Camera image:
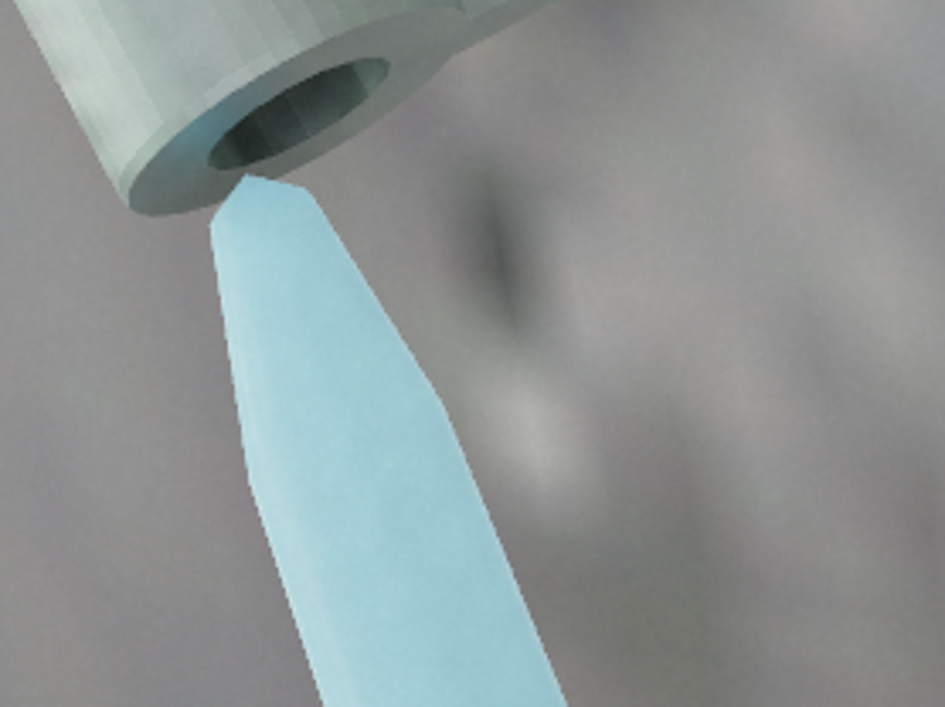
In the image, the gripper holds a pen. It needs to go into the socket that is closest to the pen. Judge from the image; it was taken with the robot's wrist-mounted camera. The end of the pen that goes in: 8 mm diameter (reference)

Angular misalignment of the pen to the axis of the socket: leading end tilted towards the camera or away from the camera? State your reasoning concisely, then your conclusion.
If it were straight, the pen would be seen about 76° from end-on
It's seen about 59° from end-on
Its tail end leans 76 - 59 = 17° towards the camera, so its leading end points away from the camera
Answer: away
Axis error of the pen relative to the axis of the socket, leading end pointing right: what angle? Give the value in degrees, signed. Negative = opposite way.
7
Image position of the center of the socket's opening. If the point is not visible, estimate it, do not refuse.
[299, 114]
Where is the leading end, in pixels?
[246, 174]
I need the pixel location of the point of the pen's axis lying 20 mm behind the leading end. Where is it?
[407, 609]
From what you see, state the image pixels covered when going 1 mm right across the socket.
23.8
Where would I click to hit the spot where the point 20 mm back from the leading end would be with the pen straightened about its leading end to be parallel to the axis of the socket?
[490, 611]
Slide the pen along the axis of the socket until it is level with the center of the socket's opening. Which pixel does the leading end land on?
[233, 151]
